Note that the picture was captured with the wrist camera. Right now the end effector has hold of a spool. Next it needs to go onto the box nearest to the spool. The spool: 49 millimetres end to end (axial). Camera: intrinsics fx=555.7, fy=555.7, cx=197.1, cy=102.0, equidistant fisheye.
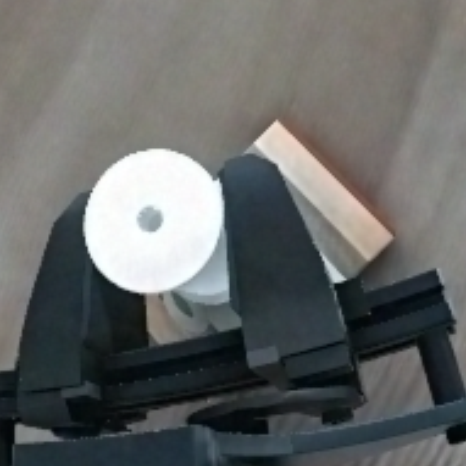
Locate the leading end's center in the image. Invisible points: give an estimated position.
(211, 251)
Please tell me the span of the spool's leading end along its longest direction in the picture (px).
106 px
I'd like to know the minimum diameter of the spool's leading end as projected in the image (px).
101 px
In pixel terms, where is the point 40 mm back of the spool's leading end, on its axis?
(164, 227)
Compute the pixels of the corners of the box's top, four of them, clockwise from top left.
(108, 282), (280, 114), (399, 232), (206, 404)
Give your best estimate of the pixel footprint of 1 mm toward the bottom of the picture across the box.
3.5
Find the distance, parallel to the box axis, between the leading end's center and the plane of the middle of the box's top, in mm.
Unclear from nearly end-on: about 0 to 16 mm. A side view would settle it.
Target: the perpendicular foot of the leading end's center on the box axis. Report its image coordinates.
(241, 263)
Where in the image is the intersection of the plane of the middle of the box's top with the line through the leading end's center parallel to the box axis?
(215, 251)
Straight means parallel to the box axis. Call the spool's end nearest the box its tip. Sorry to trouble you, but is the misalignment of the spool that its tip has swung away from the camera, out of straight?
Yes
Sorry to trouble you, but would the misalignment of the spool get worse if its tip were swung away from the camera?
Yes
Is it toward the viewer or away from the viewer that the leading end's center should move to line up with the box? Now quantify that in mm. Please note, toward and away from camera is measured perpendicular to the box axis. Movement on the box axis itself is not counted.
toward, 8.6 mm
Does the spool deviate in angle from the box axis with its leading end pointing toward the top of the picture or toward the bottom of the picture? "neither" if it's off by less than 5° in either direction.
down
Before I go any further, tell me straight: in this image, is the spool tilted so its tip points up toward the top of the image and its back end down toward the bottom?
No
